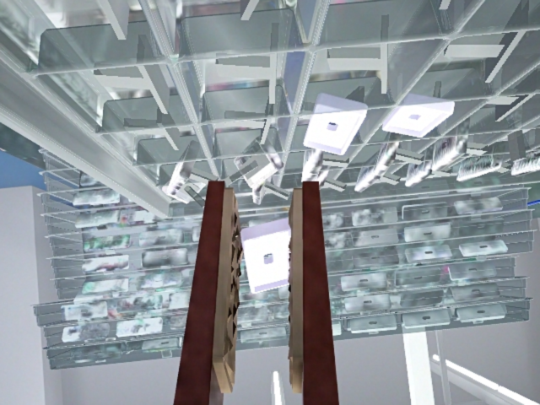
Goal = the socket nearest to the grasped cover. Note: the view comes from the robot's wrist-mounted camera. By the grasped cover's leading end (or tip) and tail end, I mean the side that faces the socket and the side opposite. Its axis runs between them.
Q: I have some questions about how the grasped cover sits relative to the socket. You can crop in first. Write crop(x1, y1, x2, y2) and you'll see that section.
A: crop(120, 50, 390, 320)
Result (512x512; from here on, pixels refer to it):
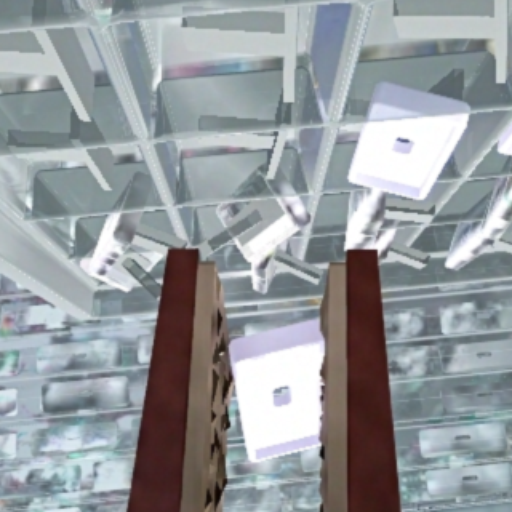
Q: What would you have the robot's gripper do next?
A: Tilt the grasped cover's tail end 9 degrees to the left and 22 degrees further from the camera, pivoting on its leading end. Move the grasped cover 2.3 mm to the left and 2.3 mm nearer to the camera. Then guide it straight in.
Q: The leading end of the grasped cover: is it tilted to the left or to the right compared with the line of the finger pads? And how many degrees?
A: left, 16 degrees
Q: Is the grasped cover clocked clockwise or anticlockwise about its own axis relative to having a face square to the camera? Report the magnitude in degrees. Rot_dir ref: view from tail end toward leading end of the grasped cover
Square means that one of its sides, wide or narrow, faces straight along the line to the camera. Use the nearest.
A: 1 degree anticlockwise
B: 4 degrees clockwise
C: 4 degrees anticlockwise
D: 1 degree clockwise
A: B
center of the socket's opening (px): [241, 171]
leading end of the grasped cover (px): [279, 386]
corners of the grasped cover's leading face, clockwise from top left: [226, 338], [320, 315], [322, 424], [245, 444]
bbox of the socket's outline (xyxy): [151, 127, 326, 205]
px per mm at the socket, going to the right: 7.3
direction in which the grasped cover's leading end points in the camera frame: [-0.25, -0.85, 0.47]
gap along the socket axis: 29.8 mm
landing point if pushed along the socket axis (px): [258, 173]
